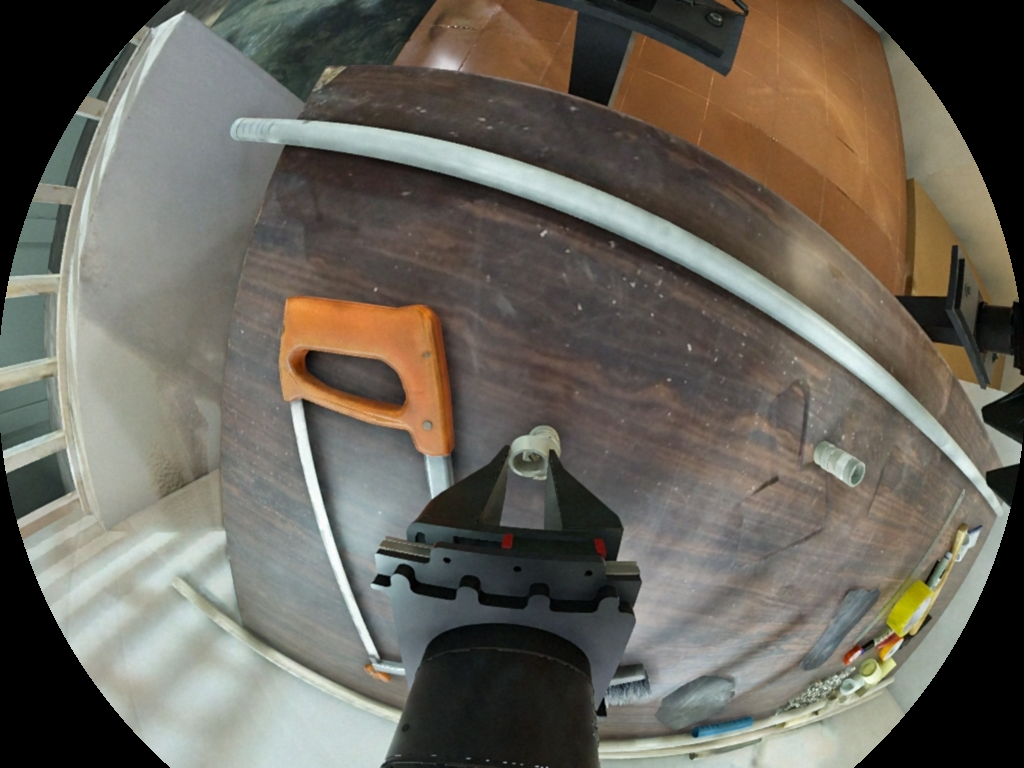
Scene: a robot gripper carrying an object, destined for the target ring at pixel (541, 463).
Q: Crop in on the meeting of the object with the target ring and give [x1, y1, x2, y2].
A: [480, 380, 590, 490]
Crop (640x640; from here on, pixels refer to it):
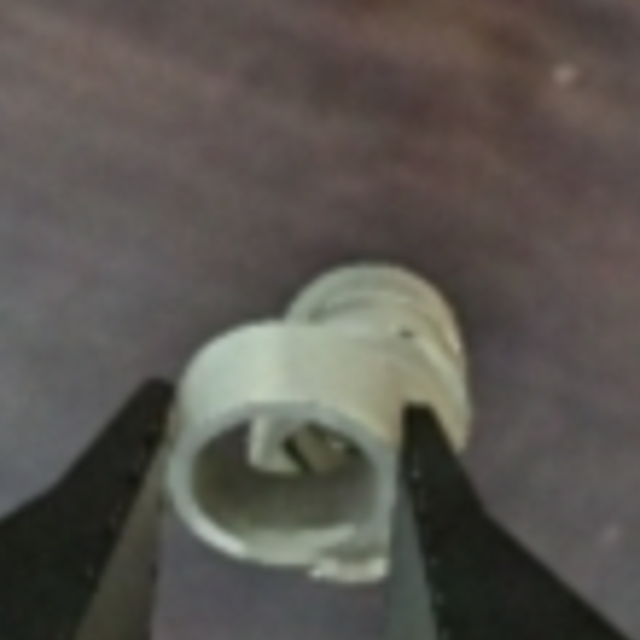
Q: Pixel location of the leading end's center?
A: [292, 407]
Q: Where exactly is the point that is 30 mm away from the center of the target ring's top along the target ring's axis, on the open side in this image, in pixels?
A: [358, 623]
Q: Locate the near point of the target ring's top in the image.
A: [357, 385]
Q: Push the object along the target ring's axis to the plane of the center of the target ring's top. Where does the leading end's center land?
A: [294, 370]
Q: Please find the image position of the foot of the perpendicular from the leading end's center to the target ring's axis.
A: [356, 526]
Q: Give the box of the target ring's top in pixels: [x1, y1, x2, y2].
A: [249, 386, 462, 581]
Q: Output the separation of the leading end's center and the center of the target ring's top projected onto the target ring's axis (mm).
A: 10
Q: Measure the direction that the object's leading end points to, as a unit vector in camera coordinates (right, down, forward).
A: [0.10, -0.53, 0.84]
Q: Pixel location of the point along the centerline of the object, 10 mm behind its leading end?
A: [285, 483]
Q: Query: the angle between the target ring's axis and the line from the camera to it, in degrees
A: 23.3
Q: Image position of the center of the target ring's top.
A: [355, 485]
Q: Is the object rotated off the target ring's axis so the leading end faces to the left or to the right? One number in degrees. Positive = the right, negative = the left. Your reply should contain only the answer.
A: 2.5
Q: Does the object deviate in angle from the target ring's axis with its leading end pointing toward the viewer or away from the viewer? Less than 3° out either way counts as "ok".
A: toward
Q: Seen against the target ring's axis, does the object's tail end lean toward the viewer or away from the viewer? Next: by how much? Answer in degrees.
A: 21.9° away
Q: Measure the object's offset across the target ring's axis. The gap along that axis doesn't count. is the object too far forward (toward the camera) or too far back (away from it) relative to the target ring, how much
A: too far forward, 12 mm
